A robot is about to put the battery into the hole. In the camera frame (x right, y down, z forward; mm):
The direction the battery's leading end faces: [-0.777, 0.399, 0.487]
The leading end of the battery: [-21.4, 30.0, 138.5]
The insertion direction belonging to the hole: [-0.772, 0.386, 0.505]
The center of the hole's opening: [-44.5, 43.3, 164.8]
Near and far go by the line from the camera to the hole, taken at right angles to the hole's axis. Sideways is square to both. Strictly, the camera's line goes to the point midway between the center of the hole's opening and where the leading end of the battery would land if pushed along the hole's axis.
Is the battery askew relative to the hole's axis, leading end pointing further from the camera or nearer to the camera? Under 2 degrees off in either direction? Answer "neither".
neither

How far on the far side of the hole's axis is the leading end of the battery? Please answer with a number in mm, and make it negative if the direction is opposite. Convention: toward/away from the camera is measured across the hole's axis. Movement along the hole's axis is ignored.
-9.4

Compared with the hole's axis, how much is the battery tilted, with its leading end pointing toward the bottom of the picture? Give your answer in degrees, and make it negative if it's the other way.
1
